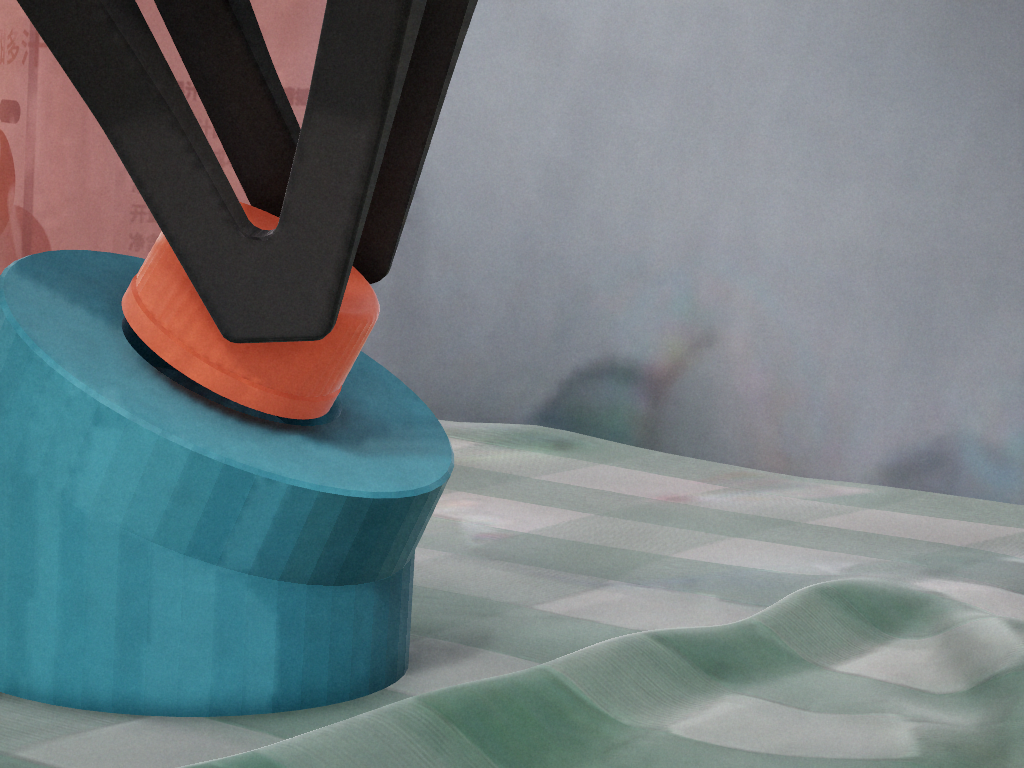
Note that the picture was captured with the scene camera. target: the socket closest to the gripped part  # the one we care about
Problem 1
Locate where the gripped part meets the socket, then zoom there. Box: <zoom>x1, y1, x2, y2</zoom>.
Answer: <zoom>60, 220, 530, 690</zoom>
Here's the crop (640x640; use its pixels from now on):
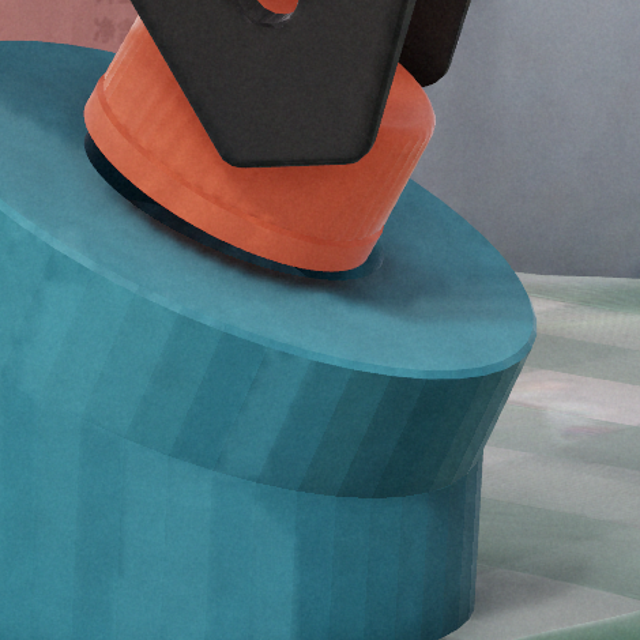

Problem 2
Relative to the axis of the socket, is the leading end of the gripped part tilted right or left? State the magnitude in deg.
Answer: Left, 5.1 degrees

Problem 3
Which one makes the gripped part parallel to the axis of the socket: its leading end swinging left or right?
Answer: Right

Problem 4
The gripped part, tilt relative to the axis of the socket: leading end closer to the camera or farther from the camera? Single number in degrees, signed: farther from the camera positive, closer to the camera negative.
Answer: 1.1

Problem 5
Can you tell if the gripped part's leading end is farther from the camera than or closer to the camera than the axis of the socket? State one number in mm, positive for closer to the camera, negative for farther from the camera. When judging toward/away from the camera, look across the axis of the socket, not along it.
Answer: 6

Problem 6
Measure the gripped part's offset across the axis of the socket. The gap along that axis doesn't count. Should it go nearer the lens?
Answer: No
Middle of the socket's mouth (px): x=235, y=197
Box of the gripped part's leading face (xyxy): [85, 89, 370, 271]
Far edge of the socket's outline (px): x=256, y=150
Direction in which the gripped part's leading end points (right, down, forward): [-0.49, 0.82, 0.30]
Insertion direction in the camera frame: [-0.41, 0.86, 0.30]
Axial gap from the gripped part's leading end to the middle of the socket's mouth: 4 mm
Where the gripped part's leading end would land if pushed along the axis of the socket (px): x=215, y=209
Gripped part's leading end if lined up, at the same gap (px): x=248, y=167
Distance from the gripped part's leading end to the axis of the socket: 6 mm
